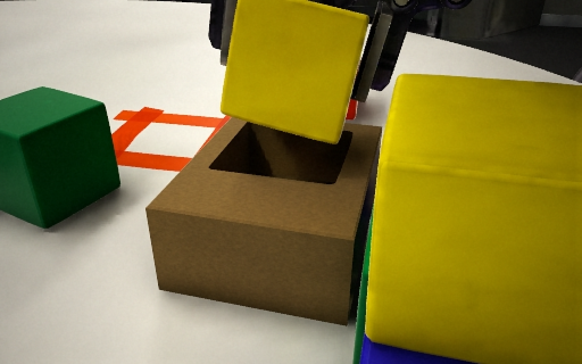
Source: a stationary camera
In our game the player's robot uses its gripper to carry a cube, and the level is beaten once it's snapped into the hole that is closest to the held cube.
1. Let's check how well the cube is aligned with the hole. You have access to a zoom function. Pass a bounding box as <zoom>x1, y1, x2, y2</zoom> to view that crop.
<zoom>140, 0, 450, 310</zoom>
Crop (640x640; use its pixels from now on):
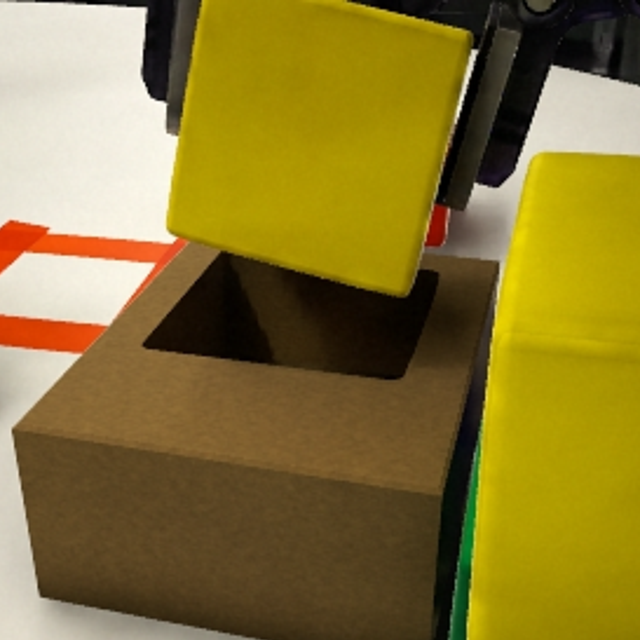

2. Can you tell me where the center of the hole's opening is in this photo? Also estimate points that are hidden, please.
(302, 306)

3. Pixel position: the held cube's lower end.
(304, 245)

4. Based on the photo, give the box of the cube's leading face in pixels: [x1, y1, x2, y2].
[160, 198, 423, 303]

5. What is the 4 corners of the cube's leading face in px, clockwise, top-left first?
(160, 235), (221, 198), (423, 252), (408, 303)

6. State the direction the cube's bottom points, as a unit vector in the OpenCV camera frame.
[-0.23, 0.91, 0.34]

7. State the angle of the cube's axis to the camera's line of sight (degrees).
77 deg

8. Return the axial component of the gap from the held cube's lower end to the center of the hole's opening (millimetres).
14.4 mm

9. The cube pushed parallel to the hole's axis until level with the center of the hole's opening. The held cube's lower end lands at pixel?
(304, 305)

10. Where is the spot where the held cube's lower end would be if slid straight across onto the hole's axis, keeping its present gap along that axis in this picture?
(302, 246)

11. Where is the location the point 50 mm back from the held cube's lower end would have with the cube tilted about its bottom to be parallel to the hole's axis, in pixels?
(304, 1)

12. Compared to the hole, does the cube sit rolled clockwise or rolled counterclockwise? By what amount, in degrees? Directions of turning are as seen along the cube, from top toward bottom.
counterclockwise, 4 deg

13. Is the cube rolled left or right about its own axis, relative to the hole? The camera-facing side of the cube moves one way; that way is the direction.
right

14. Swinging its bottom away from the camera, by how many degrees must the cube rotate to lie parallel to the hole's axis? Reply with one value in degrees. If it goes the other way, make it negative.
9

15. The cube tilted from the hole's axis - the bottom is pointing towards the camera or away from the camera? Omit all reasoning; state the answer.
towards

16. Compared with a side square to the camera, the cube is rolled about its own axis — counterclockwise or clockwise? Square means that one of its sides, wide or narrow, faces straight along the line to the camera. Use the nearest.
clockwise

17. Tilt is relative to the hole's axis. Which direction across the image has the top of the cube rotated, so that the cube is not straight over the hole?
Right
